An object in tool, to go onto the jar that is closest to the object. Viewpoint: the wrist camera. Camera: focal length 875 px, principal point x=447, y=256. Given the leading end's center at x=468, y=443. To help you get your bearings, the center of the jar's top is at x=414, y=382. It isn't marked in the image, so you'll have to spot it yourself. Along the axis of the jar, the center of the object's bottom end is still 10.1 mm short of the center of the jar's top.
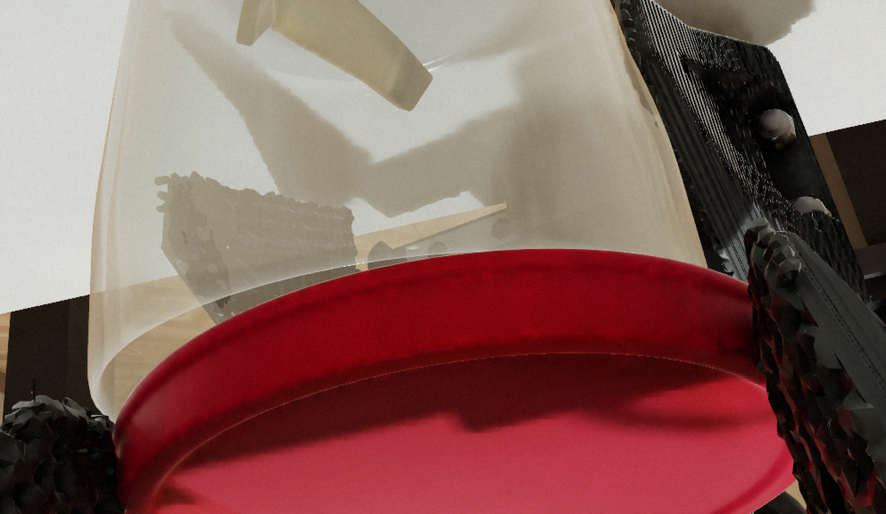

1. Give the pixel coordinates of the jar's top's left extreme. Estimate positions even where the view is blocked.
x=111, y=425
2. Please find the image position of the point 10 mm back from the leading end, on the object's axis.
x=477, y=509
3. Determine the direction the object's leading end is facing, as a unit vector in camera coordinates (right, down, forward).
[-0.12, -0.81, 0.57]
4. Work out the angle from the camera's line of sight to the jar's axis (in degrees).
73°
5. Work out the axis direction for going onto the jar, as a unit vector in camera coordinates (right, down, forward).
[-0.14, -0.90, 0.42]
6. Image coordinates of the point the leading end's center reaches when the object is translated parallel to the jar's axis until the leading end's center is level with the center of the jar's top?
x=459, y=377
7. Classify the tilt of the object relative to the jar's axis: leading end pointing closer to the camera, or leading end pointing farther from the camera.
Farther
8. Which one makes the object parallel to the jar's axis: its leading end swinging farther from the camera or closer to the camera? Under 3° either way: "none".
Closer
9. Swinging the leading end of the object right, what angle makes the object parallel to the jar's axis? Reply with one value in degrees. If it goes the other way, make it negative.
-1
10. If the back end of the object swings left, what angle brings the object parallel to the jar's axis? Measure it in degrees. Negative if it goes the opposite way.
-1
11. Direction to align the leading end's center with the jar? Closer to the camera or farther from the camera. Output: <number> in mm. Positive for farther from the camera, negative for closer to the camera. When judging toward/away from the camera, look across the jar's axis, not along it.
-1.0
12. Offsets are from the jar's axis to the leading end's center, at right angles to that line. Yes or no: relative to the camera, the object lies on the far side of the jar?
Yes
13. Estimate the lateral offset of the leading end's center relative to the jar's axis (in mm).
6.9 mm
